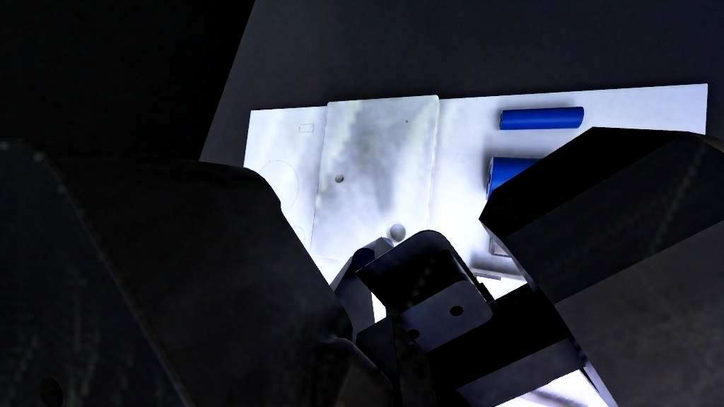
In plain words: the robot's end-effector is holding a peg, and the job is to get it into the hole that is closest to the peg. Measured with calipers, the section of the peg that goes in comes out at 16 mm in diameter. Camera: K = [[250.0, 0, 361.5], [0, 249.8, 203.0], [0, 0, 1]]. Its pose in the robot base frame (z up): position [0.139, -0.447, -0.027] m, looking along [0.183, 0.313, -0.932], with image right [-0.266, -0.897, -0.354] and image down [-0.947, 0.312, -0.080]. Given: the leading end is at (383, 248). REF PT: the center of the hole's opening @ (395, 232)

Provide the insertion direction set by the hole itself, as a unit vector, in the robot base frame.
[0.00, 0.00, -1.00]
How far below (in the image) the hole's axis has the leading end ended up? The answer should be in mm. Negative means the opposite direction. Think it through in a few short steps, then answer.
Leading end at (383, 248), hole at (395, 232)
Gap along the axis ≈ 30.4 mm
Pushed straight in, it lands at (393, 244)
Its miss has a component of 12.6 px down in the image
Scale that way ≈ 1.19 px/mm
Offset = 12.6 / 1.19 = 10.6 mm
Answer: 10.6
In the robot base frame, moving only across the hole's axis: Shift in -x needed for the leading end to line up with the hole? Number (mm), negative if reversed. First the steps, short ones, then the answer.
Move right ≈ 2.1 mm, along [-0.28, -0.96, 0.00]
Move down in the image ≈ -10.6 mm, along [-0.96, 0.28, 0.00]
x: 2.1 × -0.28 + -10.6 × -0.96 = 9.6 mm
Answer: -9.6
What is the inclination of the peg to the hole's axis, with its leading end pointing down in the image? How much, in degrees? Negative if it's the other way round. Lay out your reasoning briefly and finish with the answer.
Leading end at (383, 248)
30 mm back along its center line: (373, 255)
If it were straight, that would be at (370, 252)
The difference has a component of 3.6 px down in the image
At about 1.64 px/mm, that's 3.6 / 1.64 = 2.2 mm
Its back end leans asin(2.2 / 30) = 4° that way, so its leading end points up in the image
Answer: -4
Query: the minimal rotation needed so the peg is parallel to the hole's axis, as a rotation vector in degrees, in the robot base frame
[-2, 5, 0]
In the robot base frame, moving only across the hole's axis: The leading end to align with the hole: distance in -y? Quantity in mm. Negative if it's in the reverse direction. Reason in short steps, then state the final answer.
Move right ≈ 2.1 mm, along [-0.28, -0.96, 0.00]
Move down in the image ≈ -10.6 mm, along [-0.96, 0.28, 0.00]
y: 2.1 × -0.96 + -10.6 × 0.28 = -5.0 mm
Answer: 5.0
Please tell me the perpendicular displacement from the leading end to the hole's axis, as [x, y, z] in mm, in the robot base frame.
[9.5, -5.0, 0.0]
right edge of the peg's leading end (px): (394, 248)
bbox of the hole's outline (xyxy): [386, 222, 405, 242]
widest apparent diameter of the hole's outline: 20 px
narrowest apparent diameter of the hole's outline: 19 px
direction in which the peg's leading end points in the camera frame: [0.29, 0.01, 0.96]
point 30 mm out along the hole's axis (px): (386, 233)
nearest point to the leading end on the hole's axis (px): (386, 233)
